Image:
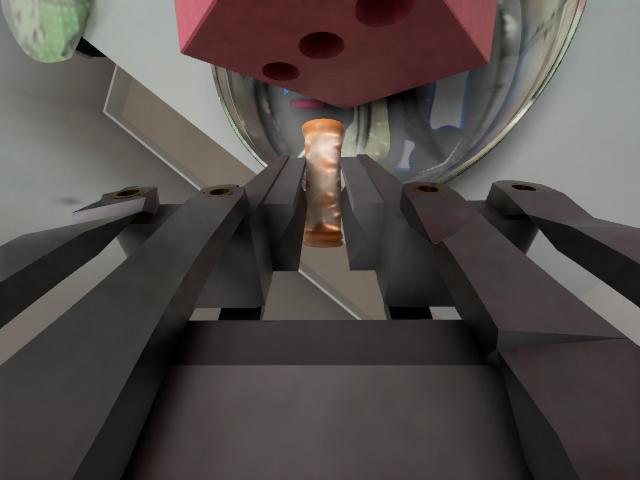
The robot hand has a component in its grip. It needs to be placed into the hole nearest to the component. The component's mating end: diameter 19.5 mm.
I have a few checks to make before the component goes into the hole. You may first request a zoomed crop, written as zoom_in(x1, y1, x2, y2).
zoom_in(180, 0, 550, 370)
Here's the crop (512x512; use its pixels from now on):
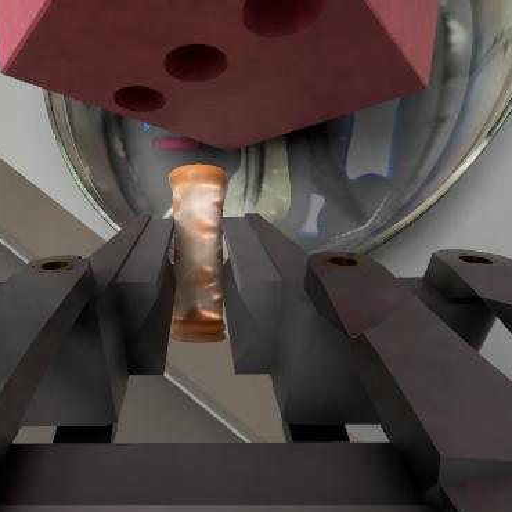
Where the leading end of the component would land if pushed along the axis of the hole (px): [197, 61]
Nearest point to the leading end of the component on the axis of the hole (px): [196, 176]
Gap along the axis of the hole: 32.9 mm
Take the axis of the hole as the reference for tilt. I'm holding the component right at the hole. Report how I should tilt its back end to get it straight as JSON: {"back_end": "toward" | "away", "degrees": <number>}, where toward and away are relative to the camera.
{"back_end": "away", "degrees": 6}
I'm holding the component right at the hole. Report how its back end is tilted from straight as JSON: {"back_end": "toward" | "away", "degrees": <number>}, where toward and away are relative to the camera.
{"back_end": "toward", "degrees": 6}
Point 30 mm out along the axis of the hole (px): [196, 167]
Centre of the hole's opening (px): [195, 64]
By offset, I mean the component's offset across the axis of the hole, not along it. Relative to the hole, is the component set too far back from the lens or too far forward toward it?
Too far forward toward the lens, 1.8 mm.
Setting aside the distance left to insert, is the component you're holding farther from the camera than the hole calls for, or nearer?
Nearer
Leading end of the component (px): [198, 175]
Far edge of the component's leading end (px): [198, 185]
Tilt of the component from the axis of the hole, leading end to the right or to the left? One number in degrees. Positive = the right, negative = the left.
0
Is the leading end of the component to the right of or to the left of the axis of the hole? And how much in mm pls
0.6 mm right
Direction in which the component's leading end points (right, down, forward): [0.00, -0.99, -0.11]
